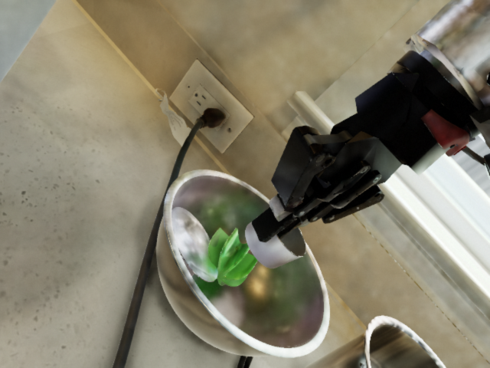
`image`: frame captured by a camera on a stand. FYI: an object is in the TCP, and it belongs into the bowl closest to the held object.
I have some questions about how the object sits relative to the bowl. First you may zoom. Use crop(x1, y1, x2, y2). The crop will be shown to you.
crop(50, 68, 350, 368)
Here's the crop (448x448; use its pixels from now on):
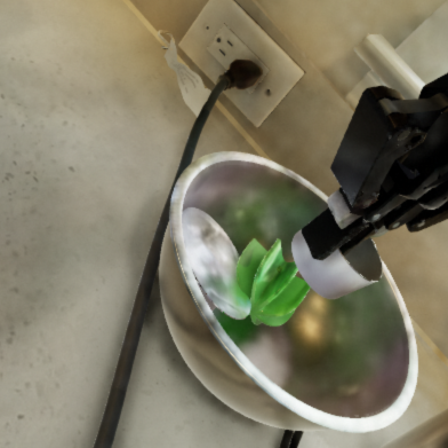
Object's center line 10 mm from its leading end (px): (328, 258)
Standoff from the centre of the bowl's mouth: 8.3 mm
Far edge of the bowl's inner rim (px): (356, 230)

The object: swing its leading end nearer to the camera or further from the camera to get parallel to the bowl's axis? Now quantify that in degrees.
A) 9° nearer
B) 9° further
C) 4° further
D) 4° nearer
C

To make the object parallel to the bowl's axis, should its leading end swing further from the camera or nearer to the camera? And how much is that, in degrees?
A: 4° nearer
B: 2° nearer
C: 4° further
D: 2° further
C

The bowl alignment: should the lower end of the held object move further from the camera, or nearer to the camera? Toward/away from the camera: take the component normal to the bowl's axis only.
Further

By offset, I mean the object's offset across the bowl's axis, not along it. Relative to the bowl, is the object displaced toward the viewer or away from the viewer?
Toward the viewer
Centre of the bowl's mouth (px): (307, 270)
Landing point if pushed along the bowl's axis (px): (306, 273)

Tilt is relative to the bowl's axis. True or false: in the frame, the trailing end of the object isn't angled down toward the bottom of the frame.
False

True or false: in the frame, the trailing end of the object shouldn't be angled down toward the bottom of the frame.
True
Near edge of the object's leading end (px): (301, 278)
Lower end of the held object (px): (315, 265)
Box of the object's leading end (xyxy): [290, 233, 339, 300]
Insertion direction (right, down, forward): [-0.64, 0.62, 0.45]
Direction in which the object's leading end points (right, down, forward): [-0.74, 0.54, 0.41]
